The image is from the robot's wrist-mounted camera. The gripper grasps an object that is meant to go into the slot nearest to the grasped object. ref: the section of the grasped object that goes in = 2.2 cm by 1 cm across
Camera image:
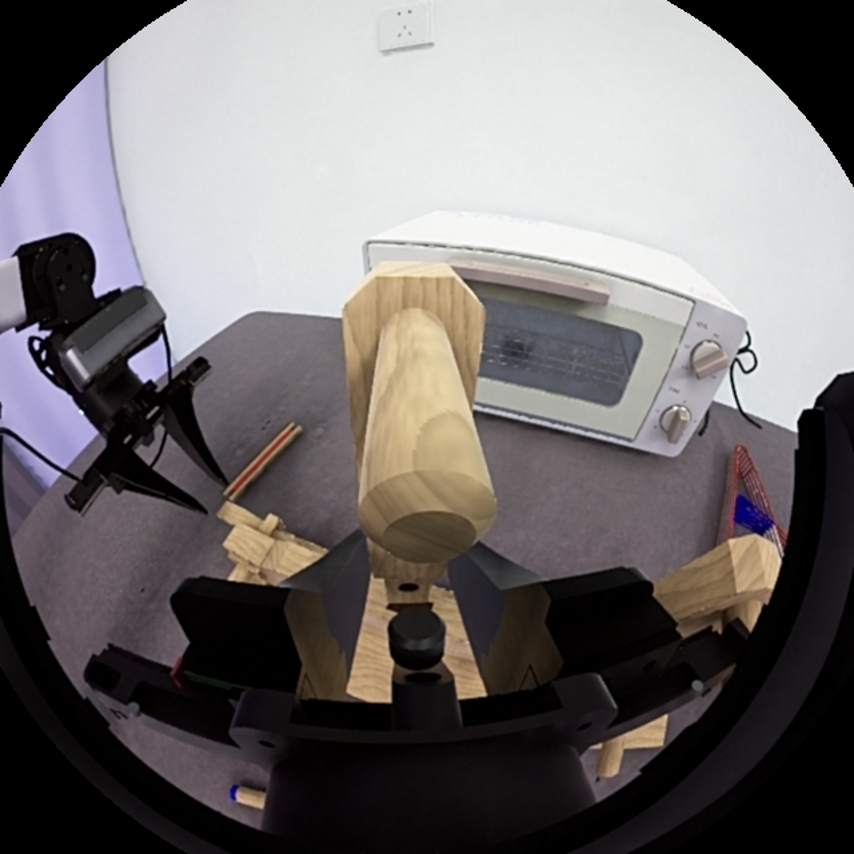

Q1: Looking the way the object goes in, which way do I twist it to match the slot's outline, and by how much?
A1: Clockwise, 22°
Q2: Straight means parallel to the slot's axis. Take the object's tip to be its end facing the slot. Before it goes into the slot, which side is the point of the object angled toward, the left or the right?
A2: It's angled toward the left.
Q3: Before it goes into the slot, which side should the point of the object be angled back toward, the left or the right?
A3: It should be angled back toward the right.
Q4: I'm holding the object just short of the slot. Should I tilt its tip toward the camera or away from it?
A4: Away from the camera.
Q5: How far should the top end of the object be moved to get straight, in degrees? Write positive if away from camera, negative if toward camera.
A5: -7°
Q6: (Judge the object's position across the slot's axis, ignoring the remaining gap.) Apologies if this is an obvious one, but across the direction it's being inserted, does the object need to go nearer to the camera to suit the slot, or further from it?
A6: nearer
